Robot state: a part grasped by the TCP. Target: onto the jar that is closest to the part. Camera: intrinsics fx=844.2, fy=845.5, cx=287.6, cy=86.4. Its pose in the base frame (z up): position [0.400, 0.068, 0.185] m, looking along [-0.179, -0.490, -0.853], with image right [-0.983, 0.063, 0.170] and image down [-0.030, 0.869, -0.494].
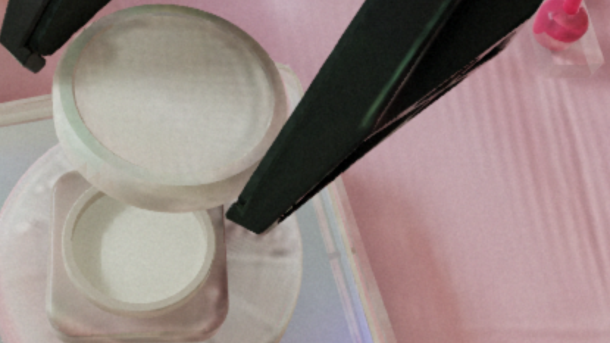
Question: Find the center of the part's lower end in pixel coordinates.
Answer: (169, 114)
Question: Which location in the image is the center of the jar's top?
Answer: (139, 239)
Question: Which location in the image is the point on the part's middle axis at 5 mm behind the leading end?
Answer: (173, 94)
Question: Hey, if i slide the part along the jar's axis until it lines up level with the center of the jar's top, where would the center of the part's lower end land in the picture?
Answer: (159, 211)
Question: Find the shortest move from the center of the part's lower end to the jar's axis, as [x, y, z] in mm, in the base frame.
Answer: [3.3, 5.2, 0.0]
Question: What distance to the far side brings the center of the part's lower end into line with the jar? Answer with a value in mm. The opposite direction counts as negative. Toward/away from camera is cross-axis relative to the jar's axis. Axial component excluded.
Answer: -5
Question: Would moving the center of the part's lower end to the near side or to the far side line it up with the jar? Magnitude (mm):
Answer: Near side, 5 mm
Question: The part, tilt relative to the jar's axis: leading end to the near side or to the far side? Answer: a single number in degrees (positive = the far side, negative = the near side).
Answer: -4
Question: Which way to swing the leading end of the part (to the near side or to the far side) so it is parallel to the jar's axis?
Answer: Far side
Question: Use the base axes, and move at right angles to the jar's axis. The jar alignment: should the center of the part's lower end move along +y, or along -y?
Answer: +y
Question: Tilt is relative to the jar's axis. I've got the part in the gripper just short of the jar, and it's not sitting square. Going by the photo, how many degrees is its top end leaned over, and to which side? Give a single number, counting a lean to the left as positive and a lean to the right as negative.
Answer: -3°
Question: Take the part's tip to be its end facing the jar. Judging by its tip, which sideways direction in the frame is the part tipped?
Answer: Left
